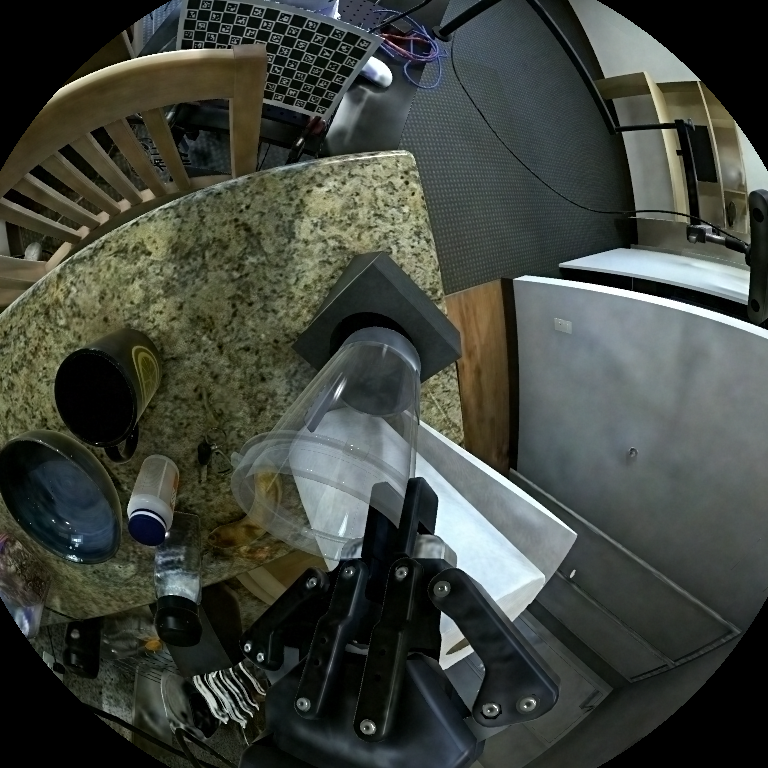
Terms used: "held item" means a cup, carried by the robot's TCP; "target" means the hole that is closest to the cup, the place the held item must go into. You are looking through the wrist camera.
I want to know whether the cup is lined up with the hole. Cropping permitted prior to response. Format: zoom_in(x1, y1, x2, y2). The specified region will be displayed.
zoom_in(180, 280, 570, 670)
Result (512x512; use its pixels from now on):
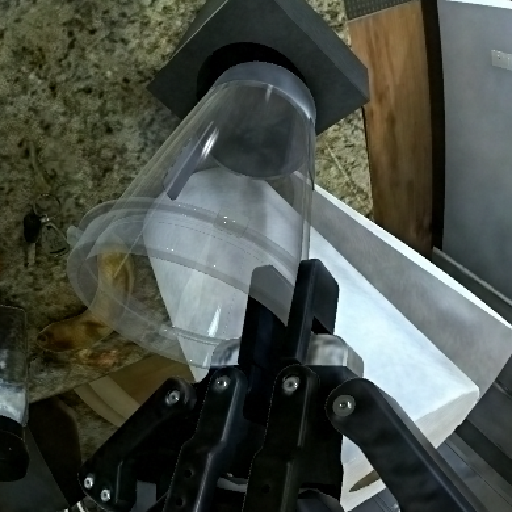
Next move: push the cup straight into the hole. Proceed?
Not yet. Move the cup 11.3 mm to the left and 3.6 mm nearer to the camera. Then guide it straight in.
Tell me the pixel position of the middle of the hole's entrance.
(250, 94)
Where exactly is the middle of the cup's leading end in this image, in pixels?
(262, 109)
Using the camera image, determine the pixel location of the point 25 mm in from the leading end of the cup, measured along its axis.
(254, 130)
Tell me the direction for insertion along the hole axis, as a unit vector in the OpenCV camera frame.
[0.18, -0.59, 0.79]
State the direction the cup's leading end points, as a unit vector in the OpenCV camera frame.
[0.19, -0.58, 0.79]
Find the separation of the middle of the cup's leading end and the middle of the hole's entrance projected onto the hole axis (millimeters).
6.3 mm
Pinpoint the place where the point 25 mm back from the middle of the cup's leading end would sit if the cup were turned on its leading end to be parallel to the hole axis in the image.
(254, 130)
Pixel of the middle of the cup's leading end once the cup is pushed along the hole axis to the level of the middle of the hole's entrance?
(264, 104)
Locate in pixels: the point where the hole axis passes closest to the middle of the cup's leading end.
(248, 98)
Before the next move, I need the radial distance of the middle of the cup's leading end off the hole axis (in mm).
11.9 mm
